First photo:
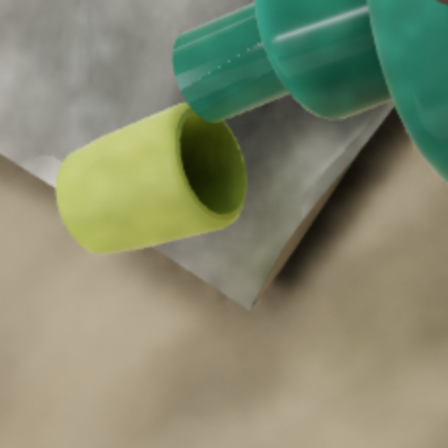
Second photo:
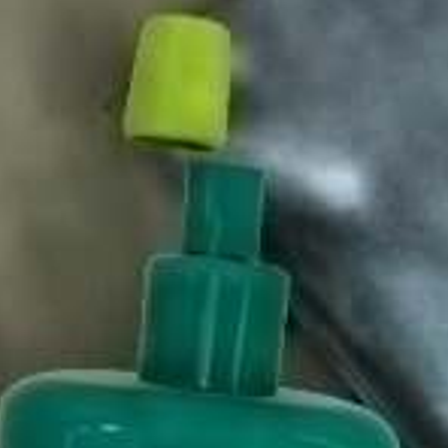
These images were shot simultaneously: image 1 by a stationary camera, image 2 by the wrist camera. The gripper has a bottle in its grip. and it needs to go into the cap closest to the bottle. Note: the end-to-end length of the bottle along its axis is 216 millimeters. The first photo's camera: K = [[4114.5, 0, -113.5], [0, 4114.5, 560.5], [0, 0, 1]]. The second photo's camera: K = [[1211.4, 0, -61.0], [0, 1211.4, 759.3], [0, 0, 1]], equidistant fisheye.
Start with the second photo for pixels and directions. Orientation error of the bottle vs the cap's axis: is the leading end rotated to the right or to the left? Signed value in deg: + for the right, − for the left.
-4
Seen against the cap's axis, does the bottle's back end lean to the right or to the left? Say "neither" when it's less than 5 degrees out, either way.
neither
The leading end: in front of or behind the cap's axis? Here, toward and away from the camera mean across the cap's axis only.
in front
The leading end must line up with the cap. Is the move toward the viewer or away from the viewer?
away
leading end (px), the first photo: (201, 77)
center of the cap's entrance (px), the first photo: (212, 162)
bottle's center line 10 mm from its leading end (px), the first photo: (292, 40)
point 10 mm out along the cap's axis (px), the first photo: (302, 133)
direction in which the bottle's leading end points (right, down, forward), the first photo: [-0.75, 0.26, 0.61]
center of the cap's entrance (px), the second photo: (173, 143)
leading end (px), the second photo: (225, 167)
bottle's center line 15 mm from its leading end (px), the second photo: (215, 297)
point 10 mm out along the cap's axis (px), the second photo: (161, 226)
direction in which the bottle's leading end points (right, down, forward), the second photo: [0.05, -0.91, -0.40]
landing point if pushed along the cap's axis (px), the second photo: (228, 147)
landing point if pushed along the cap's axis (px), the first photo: (180, 84)
